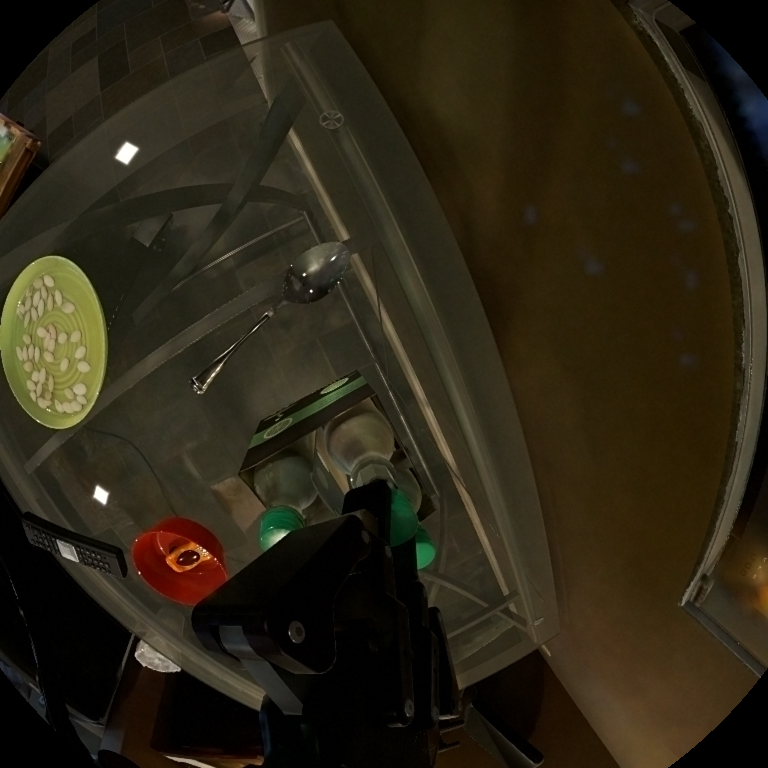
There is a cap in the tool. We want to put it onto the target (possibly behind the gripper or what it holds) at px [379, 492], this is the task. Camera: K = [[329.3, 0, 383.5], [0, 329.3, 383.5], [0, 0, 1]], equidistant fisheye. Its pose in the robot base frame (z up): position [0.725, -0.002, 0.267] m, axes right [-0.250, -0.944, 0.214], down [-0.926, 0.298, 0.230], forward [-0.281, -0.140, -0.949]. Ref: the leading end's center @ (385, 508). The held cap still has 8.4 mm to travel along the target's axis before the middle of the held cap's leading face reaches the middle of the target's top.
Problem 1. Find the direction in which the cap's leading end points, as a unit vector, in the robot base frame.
[0.07, -0.01, -1.00]

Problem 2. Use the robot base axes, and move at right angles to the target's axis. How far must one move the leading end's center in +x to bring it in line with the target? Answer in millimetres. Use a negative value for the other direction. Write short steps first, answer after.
Move right ≈ -0.1 mm, along [0.04, -1.00, 0.00]
Move away from the camera ≈ -4.8 mm, along [-1.00, -0.04, 0.00]
x: -0.1 × 0.04 + -4.8 × -1.0 = 4.8 mm
So: 4.8

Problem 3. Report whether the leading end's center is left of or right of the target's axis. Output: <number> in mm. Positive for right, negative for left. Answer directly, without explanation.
0.1

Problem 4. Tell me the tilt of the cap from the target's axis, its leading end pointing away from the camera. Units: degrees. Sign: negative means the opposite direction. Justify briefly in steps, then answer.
If it were straight, the cap would be seen about 37° from end-on
It's seen about 41° from end-on
Its rear end leans 41 - 37 = 4° away from the camera, so its leading end points towards the camera
So: -4

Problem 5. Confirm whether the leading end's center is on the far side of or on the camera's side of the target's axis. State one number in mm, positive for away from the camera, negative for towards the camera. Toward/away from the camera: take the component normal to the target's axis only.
4.8

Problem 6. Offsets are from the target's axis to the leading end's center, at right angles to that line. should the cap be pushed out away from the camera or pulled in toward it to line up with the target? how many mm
pulled in toward the camera, 4.8 mm

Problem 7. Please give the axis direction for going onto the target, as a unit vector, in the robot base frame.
[0.00, 0.00, -1.00]

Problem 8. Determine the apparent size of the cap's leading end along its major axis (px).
50 px

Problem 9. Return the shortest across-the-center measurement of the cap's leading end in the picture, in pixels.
37 px

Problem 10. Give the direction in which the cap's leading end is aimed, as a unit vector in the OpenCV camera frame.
[-0.22, -0.30, 0.93]

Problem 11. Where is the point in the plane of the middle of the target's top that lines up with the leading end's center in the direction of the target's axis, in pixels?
(382, 499)

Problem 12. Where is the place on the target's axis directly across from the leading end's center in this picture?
(382, 501)

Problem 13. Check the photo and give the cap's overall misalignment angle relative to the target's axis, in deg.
4 degrees
